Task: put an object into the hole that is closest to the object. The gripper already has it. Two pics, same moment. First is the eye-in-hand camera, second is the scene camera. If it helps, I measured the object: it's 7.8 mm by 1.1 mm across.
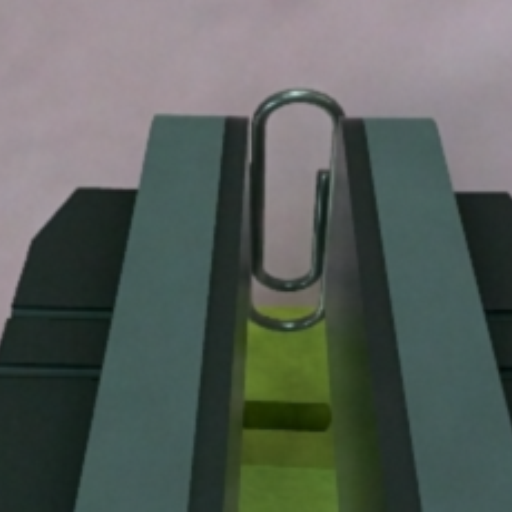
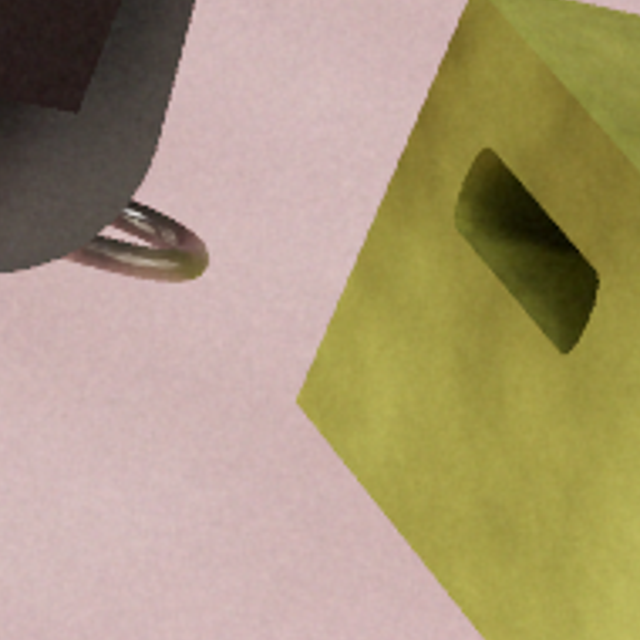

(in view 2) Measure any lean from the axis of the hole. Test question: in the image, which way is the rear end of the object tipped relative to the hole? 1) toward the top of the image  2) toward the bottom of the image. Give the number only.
1
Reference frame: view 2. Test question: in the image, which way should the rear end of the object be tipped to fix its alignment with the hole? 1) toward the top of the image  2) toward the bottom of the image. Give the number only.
2
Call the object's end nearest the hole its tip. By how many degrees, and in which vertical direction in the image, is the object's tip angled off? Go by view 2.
3.4° down
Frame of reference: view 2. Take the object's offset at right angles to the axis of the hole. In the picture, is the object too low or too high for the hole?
It's too low in the picture.
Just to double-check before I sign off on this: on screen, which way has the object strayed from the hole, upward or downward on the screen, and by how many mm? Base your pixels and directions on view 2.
Downward, 2 mm
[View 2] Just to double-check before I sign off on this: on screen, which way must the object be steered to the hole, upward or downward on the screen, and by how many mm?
Upward, 2 mm
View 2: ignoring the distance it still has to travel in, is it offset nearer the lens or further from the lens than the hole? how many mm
further from the lens, 3 mm
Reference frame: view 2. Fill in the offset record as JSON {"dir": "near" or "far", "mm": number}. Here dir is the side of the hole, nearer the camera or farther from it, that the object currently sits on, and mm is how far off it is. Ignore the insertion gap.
{"dir": "far", "mm": 3}
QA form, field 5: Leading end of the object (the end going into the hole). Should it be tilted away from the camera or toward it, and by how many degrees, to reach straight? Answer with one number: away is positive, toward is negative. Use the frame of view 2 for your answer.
12.5°
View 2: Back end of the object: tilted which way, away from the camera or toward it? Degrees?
Away from the camera, 12.5°
